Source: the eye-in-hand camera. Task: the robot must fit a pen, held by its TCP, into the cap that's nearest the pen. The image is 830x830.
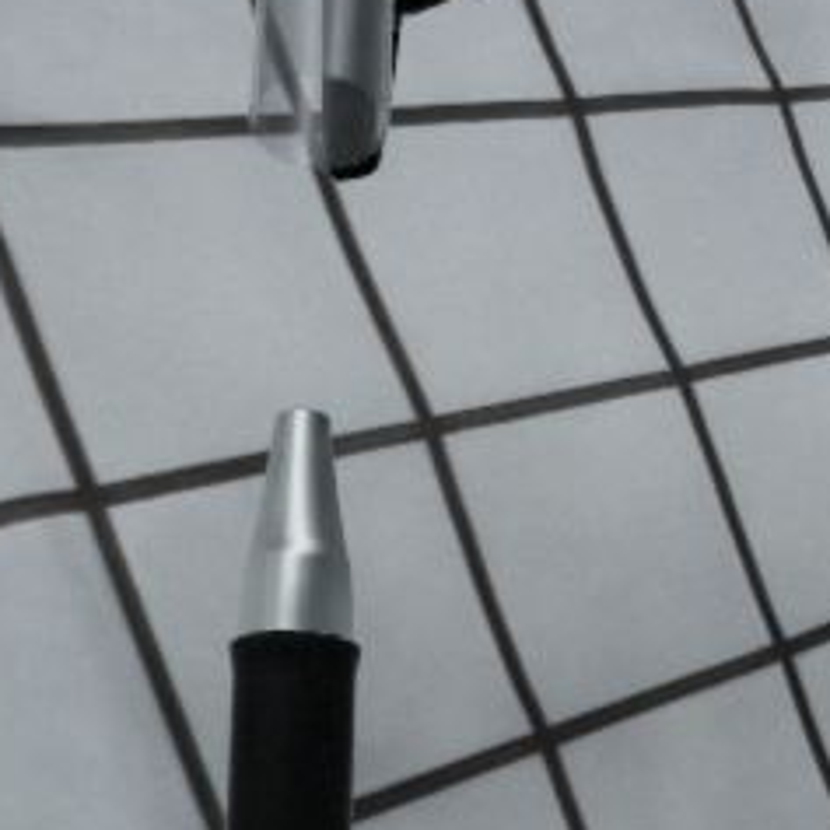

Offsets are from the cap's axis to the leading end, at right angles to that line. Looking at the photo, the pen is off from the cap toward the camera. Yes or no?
No
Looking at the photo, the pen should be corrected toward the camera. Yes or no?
Yes
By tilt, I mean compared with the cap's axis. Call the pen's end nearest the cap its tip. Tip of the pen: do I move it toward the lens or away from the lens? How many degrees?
Away from the lens, 15°
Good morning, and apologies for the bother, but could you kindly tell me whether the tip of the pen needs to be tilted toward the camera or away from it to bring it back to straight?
Away
